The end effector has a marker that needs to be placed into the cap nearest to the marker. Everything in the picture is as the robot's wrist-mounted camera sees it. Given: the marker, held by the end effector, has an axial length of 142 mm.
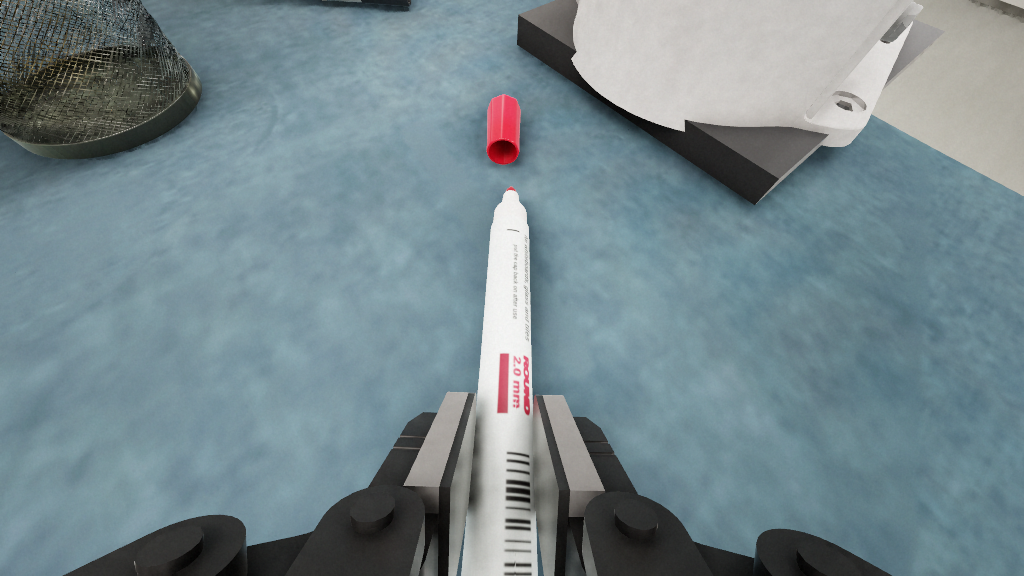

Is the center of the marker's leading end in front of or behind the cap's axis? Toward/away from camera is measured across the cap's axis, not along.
in front
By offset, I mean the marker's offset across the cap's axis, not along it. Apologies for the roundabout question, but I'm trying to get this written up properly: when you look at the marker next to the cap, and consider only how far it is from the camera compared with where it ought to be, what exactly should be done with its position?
Move it farther from the camera
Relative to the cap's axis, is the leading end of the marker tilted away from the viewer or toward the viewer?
away
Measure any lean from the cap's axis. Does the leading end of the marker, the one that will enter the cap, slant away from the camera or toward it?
away
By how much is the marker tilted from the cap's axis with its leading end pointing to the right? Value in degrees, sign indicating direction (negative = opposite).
0.8
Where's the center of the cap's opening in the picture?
[502, 152]
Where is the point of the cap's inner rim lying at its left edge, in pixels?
[488, 151]
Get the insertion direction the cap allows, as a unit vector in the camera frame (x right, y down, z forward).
[0.01, -0.88, 0.48]
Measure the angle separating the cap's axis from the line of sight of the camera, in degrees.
40.3°
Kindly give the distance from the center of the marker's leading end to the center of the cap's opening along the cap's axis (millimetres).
26.2 mm
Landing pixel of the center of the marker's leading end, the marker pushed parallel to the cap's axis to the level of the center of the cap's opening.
[511, 146]
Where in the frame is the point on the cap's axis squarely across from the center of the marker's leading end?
[501, 193]
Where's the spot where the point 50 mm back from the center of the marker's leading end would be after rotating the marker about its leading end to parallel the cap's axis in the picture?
[509, 291]
